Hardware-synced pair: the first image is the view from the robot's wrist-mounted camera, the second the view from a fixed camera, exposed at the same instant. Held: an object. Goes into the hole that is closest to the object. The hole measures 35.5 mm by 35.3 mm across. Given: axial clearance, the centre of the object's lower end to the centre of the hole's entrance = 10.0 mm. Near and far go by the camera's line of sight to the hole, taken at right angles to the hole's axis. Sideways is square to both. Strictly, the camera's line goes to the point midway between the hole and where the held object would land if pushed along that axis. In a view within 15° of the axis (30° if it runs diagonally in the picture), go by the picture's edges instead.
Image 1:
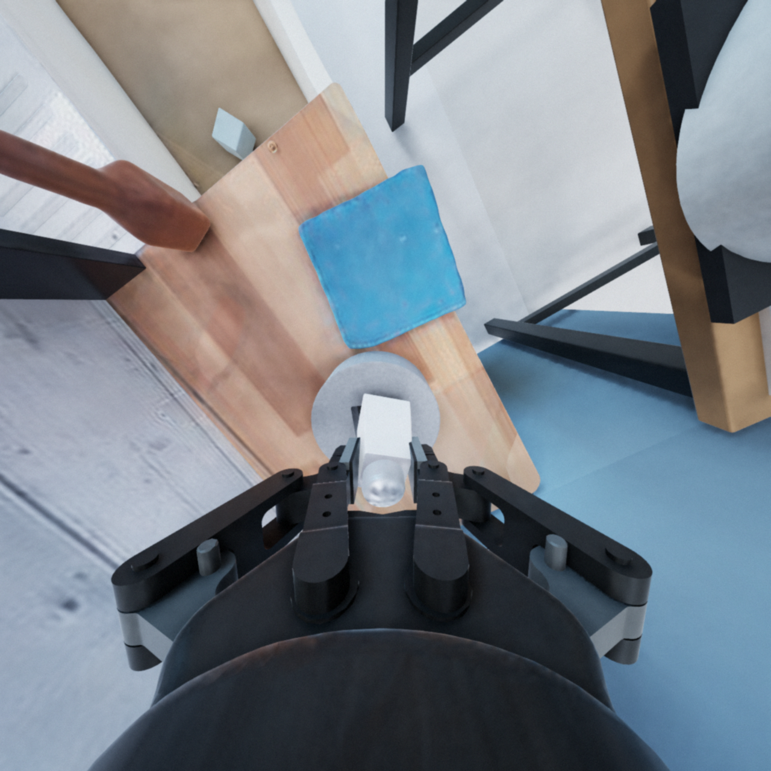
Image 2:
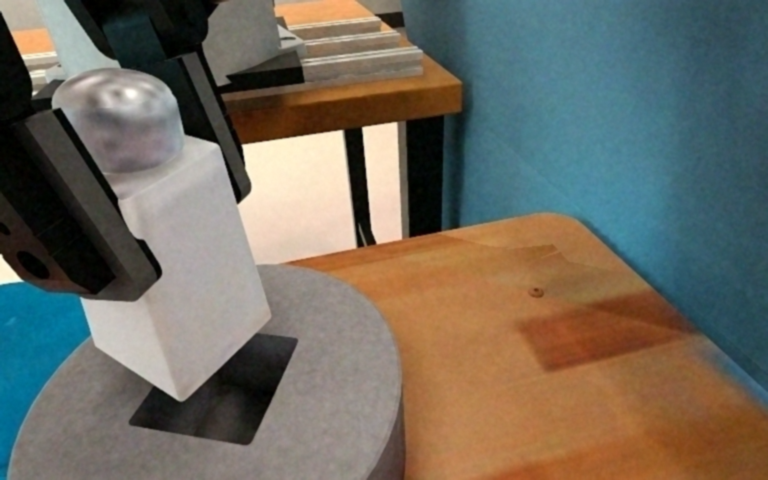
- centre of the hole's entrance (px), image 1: (375, 424)
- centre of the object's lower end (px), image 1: (382, 416)
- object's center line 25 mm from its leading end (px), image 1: (382, 437)
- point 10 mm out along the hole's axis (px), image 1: (375, 430)
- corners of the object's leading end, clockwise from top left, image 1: (363, 392), (410, 400), (399, 438), (356, 431)
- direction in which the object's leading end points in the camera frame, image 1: [-0.01, -0.43, 0.90]
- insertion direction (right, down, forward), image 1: [0.00, -0.32, 0.95]
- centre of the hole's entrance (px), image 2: (220, 378)
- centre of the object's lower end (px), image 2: (188, 331)
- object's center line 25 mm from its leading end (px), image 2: (167, 266)
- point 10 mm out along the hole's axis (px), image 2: (210, 355)
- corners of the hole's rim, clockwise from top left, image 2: (196, 325), (299, 338), (250, 446), (126, 424)
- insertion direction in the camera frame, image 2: [0.06, 0.81, 0.59]
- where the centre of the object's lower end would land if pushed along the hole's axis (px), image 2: (198, 354)
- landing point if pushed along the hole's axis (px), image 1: (382, 411)
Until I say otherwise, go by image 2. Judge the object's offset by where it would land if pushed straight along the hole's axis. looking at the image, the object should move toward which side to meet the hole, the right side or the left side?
the right side
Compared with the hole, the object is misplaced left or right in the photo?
Left
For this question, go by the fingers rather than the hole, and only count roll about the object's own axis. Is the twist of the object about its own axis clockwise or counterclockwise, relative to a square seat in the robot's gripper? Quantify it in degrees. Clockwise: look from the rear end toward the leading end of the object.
12° clockwise
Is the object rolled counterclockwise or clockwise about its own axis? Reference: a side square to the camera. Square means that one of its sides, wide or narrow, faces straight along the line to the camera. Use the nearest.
counterclockwise
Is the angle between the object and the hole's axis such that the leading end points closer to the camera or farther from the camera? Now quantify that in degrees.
5° farther
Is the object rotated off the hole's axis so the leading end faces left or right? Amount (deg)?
4° left
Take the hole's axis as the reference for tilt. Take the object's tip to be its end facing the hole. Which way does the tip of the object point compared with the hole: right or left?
Left
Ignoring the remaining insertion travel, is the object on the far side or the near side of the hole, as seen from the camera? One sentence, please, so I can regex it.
It is on the far side.
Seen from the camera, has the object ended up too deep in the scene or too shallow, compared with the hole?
Too deep
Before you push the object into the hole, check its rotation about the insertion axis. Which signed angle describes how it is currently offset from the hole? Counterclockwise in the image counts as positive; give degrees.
-18°
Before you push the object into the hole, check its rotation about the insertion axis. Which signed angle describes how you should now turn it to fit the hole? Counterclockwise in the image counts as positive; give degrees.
+18°
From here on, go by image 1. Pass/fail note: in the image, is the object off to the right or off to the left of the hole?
Off to the right
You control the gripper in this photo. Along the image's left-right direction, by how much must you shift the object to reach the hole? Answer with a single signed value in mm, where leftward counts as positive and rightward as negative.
+5 mm
